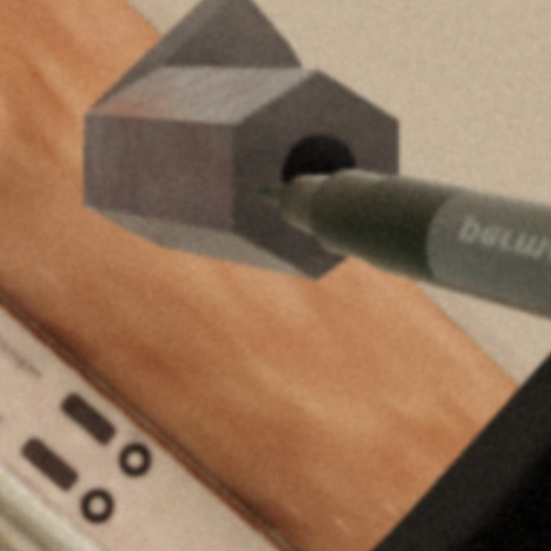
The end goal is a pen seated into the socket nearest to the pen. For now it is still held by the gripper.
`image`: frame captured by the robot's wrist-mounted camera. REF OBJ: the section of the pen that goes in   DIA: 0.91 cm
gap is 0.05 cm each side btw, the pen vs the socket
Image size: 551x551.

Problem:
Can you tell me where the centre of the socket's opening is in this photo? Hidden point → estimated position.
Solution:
(319, 174)

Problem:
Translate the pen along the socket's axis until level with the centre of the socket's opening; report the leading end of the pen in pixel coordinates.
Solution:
(245, 188)

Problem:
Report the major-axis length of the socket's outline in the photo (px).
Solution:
83 px

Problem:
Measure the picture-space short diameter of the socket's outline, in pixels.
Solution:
74 px

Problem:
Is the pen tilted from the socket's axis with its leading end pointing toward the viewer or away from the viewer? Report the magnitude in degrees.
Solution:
Away, 1 degree

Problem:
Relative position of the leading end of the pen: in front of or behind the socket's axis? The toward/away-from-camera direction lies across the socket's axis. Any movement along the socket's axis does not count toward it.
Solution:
In front

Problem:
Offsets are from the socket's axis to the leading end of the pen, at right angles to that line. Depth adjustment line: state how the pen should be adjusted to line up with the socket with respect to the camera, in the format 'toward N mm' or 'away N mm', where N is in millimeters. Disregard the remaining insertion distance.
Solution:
away 10 mm

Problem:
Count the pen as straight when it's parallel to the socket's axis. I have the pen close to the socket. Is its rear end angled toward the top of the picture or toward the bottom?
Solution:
Bottom

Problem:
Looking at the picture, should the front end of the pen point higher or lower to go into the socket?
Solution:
lower

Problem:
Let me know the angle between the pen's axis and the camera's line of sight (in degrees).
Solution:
24 degrees

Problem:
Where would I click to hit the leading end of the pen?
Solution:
(261, 190)

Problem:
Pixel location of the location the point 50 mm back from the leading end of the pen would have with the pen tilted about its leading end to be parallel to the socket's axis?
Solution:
(484, 221)

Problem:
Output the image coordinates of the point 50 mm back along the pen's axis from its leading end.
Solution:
(472, 241)

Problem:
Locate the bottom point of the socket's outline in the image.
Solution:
(313, 215)
